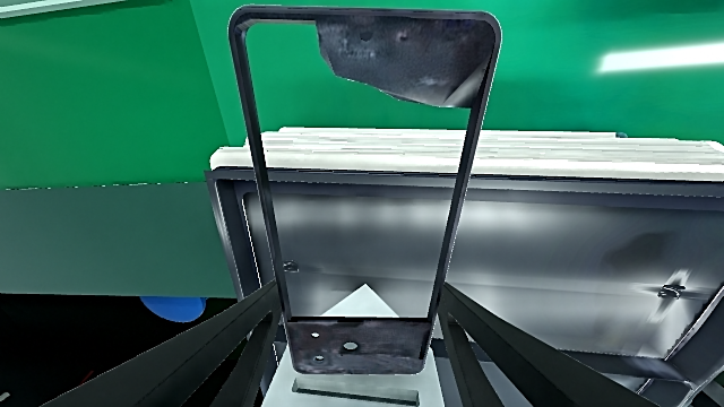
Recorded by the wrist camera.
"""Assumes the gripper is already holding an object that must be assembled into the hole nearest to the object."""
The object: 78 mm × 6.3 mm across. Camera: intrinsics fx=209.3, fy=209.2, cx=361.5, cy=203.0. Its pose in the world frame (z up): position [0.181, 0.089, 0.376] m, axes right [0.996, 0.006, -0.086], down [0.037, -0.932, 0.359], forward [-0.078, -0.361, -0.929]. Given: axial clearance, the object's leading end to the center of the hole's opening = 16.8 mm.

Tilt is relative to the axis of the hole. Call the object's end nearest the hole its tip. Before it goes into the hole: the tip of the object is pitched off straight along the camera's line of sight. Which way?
Away from the lens
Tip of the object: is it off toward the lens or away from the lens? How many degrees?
Away from the lens, 2.9°
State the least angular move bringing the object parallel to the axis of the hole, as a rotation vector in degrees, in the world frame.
[-3, 0, 1]
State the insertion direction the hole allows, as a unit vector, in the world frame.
[0.00, -1.00, 0.00]
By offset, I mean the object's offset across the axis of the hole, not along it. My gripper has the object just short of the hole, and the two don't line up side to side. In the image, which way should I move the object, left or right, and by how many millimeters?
Left, 3 mm
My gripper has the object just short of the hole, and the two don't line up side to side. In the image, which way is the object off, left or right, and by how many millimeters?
Right, 3 mm
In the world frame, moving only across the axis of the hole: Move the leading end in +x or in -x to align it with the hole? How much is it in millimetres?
2 mm -x
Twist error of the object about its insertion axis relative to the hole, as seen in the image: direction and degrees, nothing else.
counterclockwise 5.5°
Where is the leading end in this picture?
(358, 369)
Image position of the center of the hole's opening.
(354, 391)
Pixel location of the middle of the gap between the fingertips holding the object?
(360, 289)
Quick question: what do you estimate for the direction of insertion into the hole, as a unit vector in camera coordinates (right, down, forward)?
[-0.01, 0.93, 0.36]
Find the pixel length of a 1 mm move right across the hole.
1.6
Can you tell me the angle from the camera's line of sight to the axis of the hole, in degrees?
26.9
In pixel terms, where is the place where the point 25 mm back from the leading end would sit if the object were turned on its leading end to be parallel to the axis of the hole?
(358, 341)
